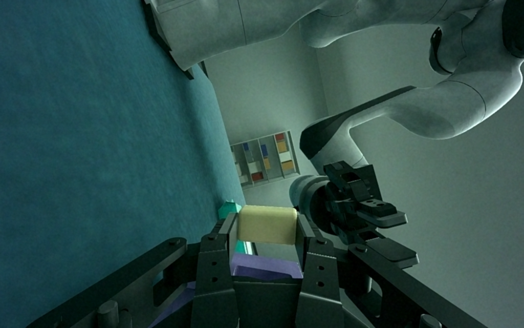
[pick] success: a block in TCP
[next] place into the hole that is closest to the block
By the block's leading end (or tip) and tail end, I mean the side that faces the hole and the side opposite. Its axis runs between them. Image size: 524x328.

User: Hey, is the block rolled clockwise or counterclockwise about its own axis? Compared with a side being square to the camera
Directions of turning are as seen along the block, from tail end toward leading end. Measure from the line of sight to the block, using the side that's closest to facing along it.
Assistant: clockwise
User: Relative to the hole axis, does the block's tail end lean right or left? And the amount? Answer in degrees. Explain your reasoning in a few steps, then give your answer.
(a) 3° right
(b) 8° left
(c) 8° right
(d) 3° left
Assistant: Leading end at (266, 239)
20 mm back along its center line: (267, 214)
If it were straight, that would be at (270, 213)
The difference has a component of 3.5 px left
At about 1.31 px/mm, that's 3.5 / 1.31 = 2.7 mm
Its tail end leans asin(2.7 / 20) = 8° that way, so its leading end points right
=> b
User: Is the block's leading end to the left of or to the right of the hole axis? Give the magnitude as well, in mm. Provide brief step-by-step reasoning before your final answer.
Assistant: Leading end at (266, 239), hole at (263, 275)
Gap along the axis ≈ 26.8 mm
Pushed straight in, it lands at (260, 274)
Its miss has a component of 2.9 px left
Scale that way ≈ 1.32 px/mm
Offset = 2.9 / 1.32 = 2.2 mm
=> 2.2 mm left
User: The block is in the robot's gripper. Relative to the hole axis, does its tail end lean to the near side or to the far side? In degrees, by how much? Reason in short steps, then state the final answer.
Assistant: If it were straight, the block would be seen about 72° from end-on
It's seen about 63° from end-on
Its tail end leans 72 - 63 = 9° to the near side, so its leading end points to the far side
=> 9° to the near side
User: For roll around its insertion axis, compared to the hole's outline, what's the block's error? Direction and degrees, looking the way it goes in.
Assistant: Clockwise 7°
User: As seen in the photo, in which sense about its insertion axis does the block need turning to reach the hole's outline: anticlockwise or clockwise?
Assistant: anticlockwise
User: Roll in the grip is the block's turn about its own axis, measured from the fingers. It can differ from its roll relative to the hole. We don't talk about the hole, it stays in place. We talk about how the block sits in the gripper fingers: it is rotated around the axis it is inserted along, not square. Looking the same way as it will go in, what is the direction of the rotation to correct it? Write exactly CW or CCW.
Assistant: CCW
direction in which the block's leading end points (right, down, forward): [-0.01, 0.99, 0.10]
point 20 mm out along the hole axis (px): (268, 249)
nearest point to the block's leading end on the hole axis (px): (269, 240)
